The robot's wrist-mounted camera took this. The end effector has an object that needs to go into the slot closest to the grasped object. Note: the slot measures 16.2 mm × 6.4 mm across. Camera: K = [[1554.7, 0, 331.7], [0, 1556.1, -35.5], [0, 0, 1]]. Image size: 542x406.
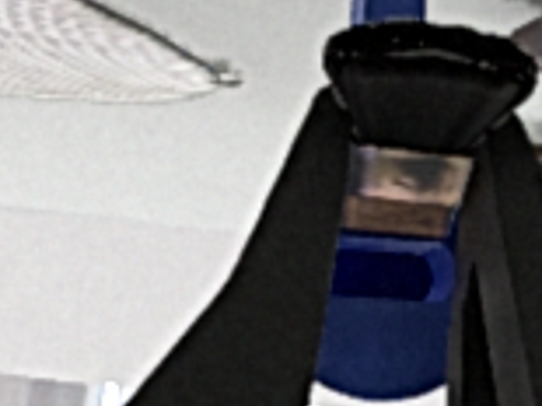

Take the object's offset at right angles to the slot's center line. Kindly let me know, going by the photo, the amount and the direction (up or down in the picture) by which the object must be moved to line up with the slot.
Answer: Down, 4.8 mm
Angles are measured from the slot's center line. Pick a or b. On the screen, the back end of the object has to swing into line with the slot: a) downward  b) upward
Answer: a
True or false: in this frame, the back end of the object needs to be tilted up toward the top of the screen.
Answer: False
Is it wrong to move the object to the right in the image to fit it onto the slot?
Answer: Yes
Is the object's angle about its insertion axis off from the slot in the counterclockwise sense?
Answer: No.
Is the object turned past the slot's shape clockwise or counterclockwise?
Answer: clockwise
